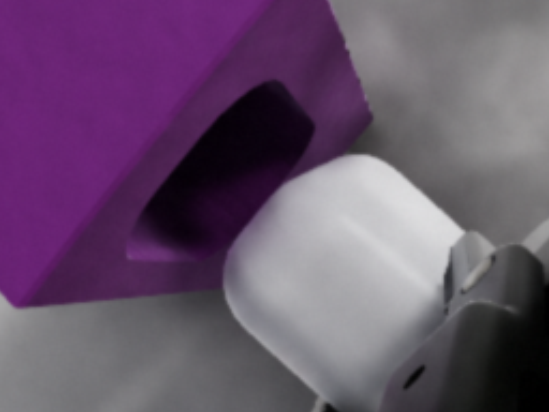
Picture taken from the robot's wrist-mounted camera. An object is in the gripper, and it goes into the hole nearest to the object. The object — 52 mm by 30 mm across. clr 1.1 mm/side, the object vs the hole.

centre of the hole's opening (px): (233, 183)
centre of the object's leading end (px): (281, 200)
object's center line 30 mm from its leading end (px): (407, 313)
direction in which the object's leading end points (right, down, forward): [-0.74, -0.67, 0.08]
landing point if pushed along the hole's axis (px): (264, 185)
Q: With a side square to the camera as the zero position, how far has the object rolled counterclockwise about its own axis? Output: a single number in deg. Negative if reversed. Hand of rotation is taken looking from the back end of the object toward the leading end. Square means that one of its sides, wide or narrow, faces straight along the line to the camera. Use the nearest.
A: 17
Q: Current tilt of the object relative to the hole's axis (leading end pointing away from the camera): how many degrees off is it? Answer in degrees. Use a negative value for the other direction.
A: -5
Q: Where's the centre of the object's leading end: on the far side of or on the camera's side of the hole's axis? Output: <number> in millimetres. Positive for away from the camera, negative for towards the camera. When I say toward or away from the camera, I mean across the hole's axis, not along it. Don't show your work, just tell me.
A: 17.3
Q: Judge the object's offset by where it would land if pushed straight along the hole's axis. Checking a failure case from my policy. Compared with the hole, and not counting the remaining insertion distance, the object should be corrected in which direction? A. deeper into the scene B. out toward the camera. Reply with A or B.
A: B
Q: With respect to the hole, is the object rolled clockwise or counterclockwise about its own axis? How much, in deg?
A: counterclockwise, 13 deg
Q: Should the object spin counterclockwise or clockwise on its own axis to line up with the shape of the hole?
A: clockwise
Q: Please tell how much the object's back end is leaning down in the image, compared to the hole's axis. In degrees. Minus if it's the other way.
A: 1
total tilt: 5 deg
